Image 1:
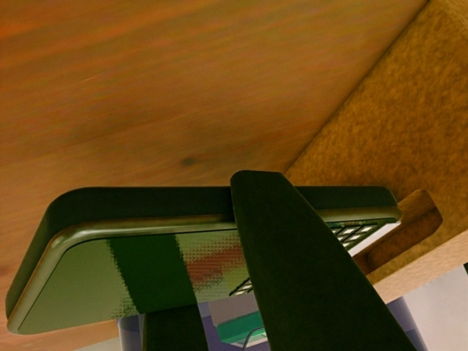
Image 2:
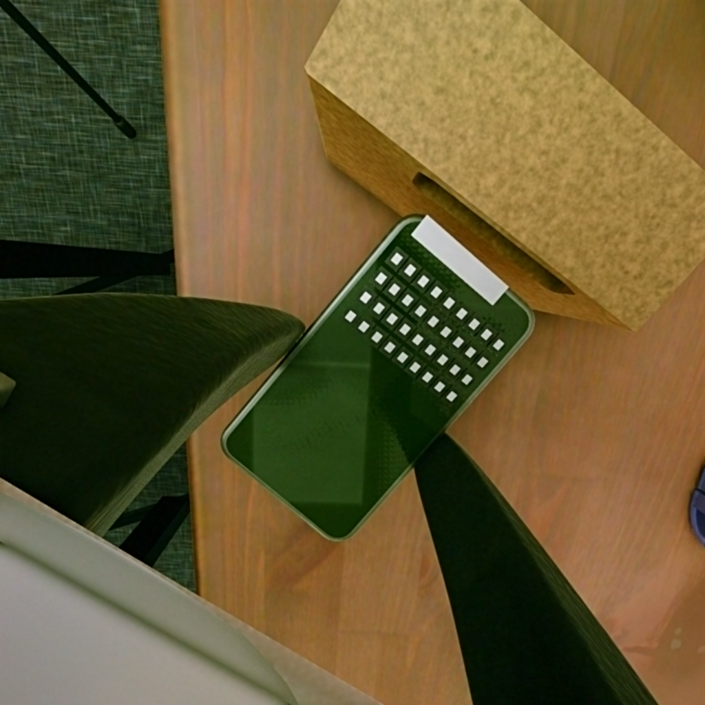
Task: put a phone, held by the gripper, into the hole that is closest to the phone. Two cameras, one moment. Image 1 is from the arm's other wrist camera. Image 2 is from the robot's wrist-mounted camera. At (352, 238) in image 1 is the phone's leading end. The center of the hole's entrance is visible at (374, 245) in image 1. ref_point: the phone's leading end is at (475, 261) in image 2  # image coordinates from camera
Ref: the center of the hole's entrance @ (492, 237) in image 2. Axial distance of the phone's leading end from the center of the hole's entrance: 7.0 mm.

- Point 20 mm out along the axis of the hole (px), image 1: (329, 250)
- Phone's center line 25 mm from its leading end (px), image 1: (295, 244)
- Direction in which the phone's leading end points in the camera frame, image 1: [0.86, -0.01, 0.51]
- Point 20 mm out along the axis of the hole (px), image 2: (450, 293)
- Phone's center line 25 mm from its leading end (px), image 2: (424, 323)
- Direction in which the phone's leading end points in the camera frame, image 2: [0.61, -0.78, -0.16]
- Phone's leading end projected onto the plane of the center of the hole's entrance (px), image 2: (490, 241)
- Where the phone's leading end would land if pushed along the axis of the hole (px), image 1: (367, 236)

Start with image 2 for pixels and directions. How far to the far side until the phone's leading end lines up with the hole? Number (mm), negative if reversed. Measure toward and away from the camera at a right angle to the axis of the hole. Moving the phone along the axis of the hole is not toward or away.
-4.4

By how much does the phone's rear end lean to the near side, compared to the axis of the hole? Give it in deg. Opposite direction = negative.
3

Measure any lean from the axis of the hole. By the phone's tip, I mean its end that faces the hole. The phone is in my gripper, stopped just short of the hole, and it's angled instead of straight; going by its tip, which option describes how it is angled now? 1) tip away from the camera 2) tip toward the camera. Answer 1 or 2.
1

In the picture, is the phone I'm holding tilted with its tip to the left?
No

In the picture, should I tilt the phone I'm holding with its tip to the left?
Yes

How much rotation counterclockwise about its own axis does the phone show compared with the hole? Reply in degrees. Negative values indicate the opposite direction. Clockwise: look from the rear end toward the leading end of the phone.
0
